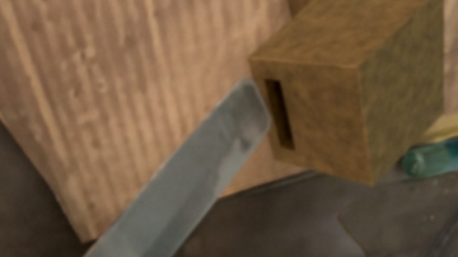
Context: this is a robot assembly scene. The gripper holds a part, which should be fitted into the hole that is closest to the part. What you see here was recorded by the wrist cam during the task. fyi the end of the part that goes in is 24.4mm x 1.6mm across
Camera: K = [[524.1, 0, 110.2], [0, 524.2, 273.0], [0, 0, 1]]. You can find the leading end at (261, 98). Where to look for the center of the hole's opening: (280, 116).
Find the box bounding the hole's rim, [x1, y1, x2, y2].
[263, 78, 296, 151]
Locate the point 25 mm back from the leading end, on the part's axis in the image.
(221, 147)
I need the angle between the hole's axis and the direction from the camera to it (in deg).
54
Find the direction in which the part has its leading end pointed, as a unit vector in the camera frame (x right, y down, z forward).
[0.62, -0.74, 0.25]
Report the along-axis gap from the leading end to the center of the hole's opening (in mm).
4
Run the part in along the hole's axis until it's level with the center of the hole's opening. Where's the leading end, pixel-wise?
(268, 92)
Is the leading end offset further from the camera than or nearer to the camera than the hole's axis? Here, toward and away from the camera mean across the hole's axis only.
Nearer
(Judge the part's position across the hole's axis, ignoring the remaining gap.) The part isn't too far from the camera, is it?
No, it isn't.
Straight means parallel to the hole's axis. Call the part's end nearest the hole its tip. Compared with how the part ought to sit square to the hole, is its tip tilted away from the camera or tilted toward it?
Away from the camera
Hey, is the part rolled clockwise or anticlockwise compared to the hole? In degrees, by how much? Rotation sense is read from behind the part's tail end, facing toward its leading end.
8 deg anticlockwise
